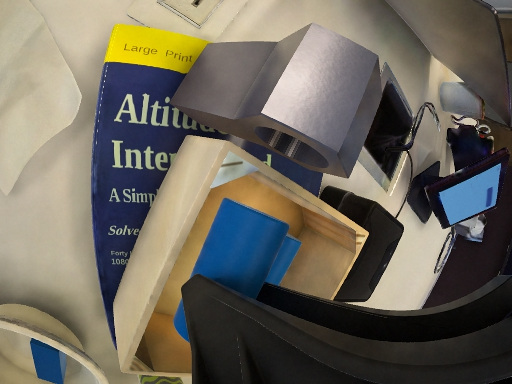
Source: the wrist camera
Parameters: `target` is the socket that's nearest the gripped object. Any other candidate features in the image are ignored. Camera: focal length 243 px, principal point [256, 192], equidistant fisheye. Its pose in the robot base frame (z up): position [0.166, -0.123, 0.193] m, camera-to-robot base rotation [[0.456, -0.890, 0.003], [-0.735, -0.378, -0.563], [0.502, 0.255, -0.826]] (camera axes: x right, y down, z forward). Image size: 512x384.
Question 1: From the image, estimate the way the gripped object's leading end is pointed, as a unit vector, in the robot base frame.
[1.00, 0.03, -0.07]
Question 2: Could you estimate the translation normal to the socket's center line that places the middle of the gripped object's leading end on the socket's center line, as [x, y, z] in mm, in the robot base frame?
[0.0, 1.0, 2.2]
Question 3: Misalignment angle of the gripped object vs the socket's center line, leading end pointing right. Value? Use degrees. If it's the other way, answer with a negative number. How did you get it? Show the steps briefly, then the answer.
Leading end at [257, 210]
30 mm back along its center line: [228, 276]
If it were straight, that would be at [224, 273]
The difference has a component of 4.9 px right
At about 2.39 px/mm, that's 4.9 / 2.39 = 2.1 mm
Its rear end leans asin(2.1 / 30) = 4° that way, so its leading end points left
Final answer: -4
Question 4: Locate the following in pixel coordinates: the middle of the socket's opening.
[290, 148]
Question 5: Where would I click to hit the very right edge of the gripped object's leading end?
[291, 224]
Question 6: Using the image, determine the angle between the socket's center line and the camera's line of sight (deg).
77
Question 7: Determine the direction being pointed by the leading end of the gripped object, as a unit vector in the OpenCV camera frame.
[0.39, -0.92, 0.04]
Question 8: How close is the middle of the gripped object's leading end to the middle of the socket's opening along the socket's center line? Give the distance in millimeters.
28.3 mm
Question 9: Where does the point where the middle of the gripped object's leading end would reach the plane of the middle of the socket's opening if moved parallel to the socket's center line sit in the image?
[288, 148]
